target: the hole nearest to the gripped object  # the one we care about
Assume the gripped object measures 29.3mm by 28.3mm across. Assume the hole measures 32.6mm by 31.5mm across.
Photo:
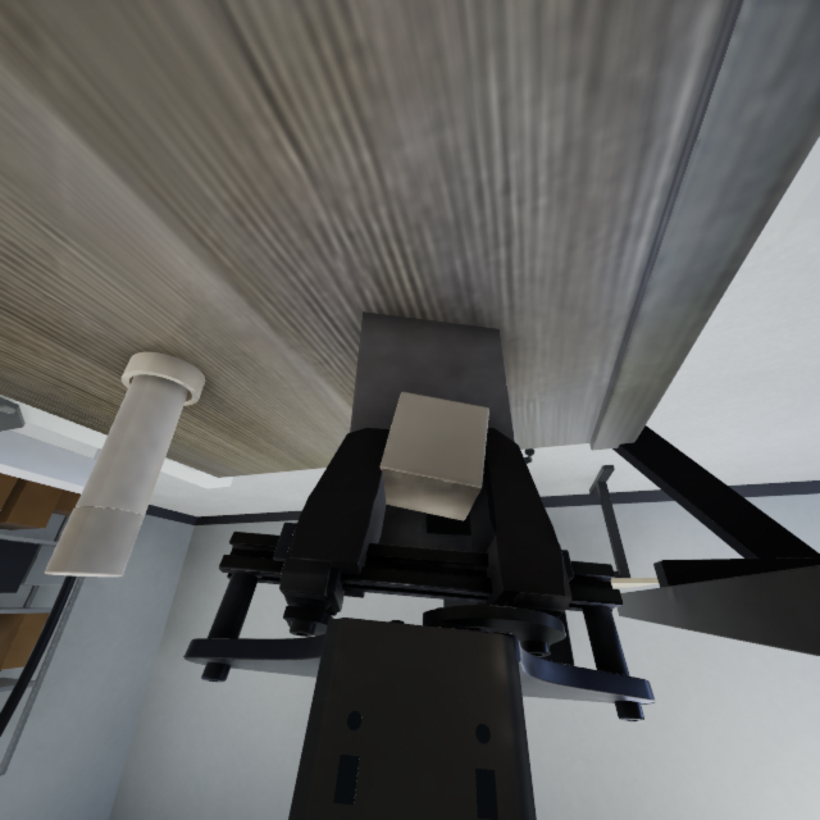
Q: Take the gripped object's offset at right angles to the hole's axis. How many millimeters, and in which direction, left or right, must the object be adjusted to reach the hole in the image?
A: 16 mm, right
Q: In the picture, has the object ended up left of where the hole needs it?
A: Yes
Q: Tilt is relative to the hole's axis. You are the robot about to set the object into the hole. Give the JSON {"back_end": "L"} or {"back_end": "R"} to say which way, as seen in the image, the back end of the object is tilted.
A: {"back_end": "L"}
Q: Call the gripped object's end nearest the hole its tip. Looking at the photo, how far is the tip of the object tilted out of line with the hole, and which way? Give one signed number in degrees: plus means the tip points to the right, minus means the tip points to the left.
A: 7°
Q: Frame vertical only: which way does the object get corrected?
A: Toward the bottom
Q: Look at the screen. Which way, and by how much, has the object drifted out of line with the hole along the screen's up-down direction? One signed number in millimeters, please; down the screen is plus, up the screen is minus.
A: -3 mm
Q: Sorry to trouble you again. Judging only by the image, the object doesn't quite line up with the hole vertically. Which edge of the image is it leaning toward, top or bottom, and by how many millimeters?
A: Top, 3 mm
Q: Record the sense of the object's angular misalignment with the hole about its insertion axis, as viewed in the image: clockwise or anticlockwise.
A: clockwise
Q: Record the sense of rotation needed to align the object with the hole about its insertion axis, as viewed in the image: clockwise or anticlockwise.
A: anticlockwise
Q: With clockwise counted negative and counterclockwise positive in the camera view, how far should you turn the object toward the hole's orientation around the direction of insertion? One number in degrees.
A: +11°
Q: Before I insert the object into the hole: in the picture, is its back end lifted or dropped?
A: Lifted
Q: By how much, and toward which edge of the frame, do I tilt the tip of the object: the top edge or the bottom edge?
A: 6° toward the top edge
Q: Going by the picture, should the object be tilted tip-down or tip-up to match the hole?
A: tip-up
